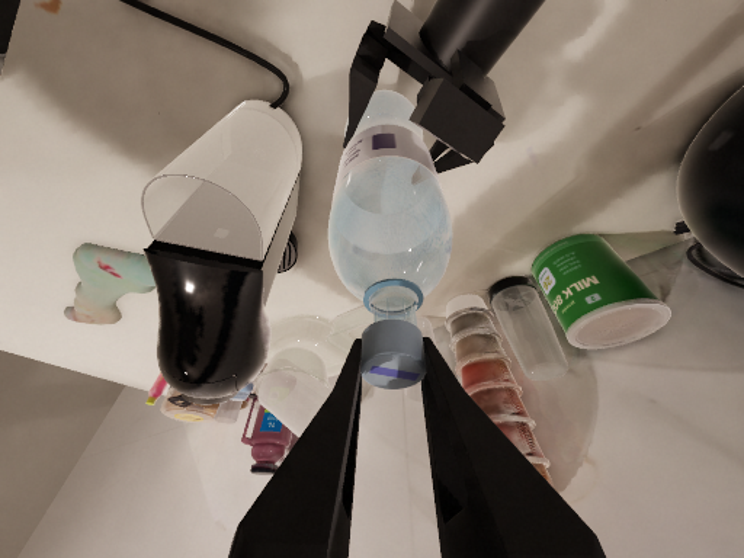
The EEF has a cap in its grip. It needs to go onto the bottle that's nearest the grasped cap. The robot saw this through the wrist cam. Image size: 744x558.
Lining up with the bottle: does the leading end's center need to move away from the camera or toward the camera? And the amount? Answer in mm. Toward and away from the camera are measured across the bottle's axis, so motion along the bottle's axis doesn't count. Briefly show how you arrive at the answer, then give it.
Leading end at [391, 339], bottle at [395, 330]
Gap along the axis ≈ 8.4 mm
Pushed straight on, it lands at [390, 324]
Its miss has a component of 6.3 px toward the camera
Scale that way ≈ 1.11 px/mm
Offset = 6.3 / 1.11 = 5.7 mm
So: away, 5.7 mm

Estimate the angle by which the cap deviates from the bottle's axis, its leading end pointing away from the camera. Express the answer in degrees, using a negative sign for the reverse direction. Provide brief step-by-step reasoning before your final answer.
Leading end at [391, 339]
10 mm back along its center line: [392, 358]
If it were straight, that would be at [392, 360]
The difference has a component of 1.4 px toward the camera
At about 1.06 px/mm, that's 1.4 / 1.06 = 1.3 mm
Its tail end leans asin(1.3 / 10) = 7° that way, so its leading end points away from the camera
So: 7

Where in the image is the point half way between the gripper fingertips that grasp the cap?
[391, 345]

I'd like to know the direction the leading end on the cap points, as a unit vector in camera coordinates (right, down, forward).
[0.02, -0.64, 0.77]

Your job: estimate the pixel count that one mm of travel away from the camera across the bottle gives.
1.1

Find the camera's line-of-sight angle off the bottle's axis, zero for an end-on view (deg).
58 degrees

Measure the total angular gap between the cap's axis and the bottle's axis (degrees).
8 degrees
